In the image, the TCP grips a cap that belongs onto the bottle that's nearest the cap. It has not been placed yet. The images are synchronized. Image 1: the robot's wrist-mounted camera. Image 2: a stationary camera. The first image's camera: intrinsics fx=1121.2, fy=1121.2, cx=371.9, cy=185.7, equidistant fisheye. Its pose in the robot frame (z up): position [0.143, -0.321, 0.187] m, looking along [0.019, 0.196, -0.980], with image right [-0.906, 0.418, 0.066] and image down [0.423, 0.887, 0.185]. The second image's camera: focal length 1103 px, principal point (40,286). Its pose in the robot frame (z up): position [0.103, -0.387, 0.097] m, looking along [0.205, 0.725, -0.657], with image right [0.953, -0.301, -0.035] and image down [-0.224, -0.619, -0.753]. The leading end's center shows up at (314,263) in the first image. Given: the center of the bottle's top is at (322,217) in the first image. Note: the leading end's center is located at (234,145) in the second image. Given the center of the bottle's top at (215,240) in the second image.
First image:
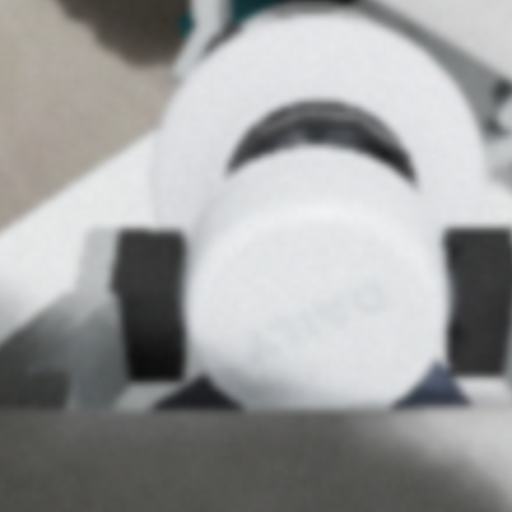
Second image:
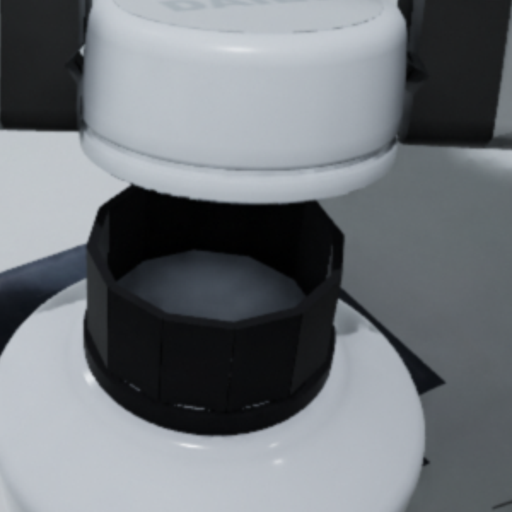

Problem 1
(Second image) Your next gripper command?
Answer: Tilt the cap's rear end 14° nearer to the camera, pivoting on its leading end. Move the cap 1 mm to the left and 5 mm nearer to the camera. Then push it straight on.
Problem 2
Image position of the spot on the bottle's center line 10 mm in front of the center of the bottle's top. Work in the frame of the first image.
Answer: (323,231)
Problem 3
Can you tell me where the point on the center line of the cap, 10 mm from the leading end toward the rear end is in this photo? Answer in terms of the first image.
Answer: (315,295)
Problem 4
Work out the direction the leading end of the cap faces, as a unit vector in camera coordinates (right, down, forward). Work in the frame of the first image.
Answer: [-0.06, -0.42, 0.91]
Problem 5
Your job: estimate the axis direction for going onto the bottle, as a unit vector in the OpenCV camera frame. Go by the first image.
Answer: [-0.07, -0.19, 0.98]
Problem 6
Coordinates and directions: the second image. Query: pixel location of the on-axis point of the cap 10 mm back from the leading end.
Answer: (240,69)
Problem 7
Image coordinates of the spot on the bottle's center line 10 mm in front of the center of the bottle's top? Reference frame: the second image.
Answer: (220,179)
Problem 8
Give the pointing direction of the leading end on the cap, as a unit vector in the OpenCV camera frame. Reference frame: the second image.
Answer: [0.00, 0.89, 0.46]
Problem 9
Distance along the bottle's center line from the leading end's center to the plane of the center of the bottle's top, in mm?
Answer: 12 mm
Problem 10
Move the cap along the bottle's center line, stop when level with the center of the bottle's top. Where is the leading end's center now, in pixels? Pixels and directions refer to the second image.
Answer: (226,220)
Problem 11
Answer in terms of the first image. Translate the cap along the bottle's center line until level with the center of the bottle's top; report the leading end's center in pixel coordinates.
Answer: (313,244)
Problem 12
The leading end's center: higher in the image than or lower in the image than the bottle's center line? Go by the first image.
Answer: Lower
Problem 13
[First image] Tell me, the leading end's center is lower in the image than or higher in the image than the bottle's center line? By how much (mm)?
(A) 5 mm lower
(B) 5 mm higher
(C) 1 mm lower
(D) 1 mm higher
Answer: A
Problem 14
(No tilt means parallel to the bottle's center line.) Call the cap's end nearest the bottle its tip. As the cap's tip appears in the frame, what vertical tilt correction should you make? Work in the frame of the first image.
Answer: Tip tilted down
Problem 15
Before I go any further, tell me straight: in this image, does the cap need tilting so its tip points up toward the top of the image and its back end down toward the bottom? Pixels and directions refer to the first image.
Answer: No
